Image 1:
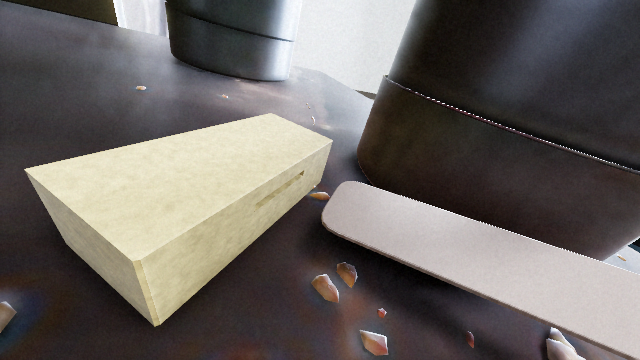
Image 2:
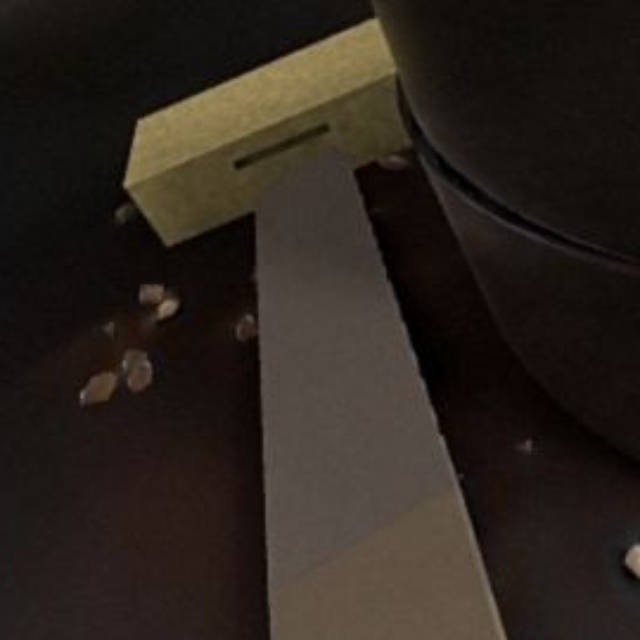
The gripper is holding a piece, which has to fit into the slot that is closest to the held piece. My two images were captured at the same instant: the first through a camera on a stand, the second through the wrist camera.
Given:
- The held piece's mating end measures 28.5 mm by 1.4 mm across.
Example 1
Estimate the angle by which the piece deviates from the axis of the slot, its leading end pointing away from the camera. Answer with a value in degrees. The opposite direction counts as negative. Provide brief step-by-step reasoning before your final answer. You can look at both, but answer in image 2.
If it were straight, the piece would be seen about 34° from end-on
It's seen about 27° from end-on
Its rear end leans 34 - 27 = 7° nearer to the camera, so its leading end points further from the camera
=> 7

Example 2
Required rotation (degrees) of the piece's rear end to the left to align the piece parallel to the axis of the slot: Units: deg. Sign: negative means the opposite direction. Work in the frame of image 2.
1

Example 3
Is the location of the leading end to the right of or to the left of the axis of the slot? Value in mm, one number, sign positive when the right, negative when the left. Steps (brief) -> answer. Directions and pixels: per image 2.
Leading end at (298,166), slot at (281,146)
Gap along the axis ≈ 17.2 mm
Pushed straight in, it lands at (294,133)
Its miss has a component of 13.9 px to the right
Scale that way ≈ 3.43 px/mm
Offset = 13.9 / 3.43 = 4.1 mm
=> 4.1

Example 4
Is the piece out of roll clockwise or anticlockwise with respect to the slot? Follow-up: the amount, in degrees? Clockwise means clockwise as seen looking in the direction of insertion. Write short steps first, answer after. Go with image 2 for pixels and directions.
Across its leading end, its midline runs from (264,187) to (332,145)
Matched to the slot, that would run from (261,183) to (335,149)
So it's rolled about 8° anticlockwise
=> Anticlockwise, 8°

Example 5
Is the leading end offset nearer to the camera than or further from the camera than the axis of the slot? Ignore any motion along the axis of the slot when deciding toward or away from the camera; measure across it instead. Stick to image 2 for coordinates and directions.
Nearer

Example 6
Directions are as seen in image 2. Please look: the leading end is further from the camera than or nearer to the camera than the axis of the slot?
Nearer
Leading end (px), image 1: (330,197)
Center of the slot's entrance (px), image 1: (283,187)
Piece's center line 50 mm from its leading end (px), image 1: (484,255)
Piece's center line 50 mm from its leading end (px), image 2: (316,270)
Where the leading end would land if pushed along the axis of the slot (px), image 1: (291,177)
